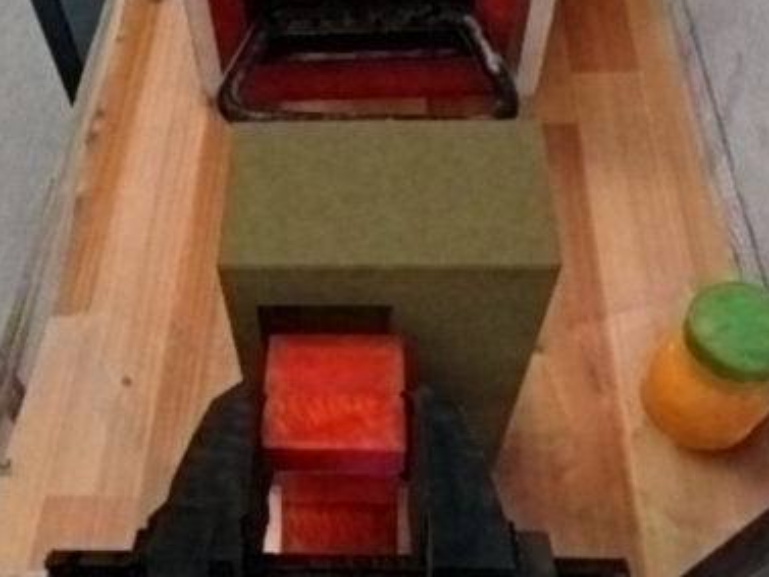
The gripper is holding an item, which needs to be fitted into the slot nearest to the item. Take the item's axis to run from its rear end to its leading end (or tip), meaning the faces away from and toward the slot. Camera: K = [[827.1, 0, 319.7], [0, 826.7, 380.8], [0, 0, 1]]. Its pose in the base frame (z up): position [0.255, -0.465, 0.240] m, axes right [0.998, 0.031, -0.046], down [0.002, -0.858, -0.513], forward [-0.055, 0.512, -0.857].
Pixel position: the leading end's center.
(339, 415)

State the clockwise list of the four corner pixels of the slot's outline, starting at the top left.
(255, 305), (394, 305), (385, 437), (278, 436)

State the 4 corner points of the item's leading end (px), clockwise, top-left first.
(269, 332), (403, 332), (395, 480), (289, 479)

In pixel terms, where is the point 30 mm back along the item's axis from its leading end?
(335, 525)

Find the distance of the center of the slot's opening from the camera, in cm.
20.2 cm

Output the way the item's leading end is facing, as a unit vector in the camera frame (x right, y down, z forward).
[0.04, -0.79, 0.62]

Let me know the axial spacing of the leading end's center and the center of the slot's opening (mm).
8.2 mm

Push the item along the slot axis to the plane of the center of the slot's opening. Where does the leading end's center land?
(340, 385)

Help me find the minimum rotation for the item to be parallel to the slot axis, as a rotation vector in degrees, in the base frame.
[7, 0, 0]

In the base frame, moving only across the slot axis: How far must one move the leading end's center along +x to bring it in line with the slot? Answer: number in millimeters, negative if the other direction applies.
-2.7

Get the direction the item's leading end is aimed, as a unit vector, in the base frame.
[0.01, 0.99, -0.13]

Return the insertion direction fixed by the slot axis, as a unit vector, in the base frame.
[0.00, 1.00, 0.00]

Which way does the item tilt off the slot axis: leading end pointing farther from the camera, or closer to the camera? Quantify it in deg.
farther, 7°

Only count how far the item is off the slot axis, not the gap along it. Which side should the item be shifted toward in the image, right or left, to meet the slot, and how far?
Left, 2.8 mm

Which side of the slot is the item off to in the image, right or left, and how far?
Right, 2.8 mm
